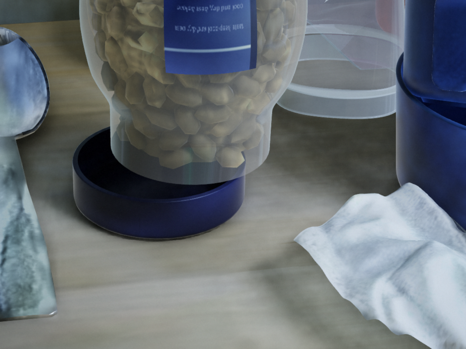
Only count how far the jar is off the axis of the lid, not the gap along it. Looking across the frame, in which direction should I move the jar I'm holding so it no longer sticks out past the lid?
To the left.
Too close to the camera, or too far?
Too far.
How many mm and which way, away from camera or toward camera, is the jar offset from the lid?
5.8 mm away from the camera.
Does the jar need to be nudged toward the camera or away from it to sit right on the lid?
Toward it
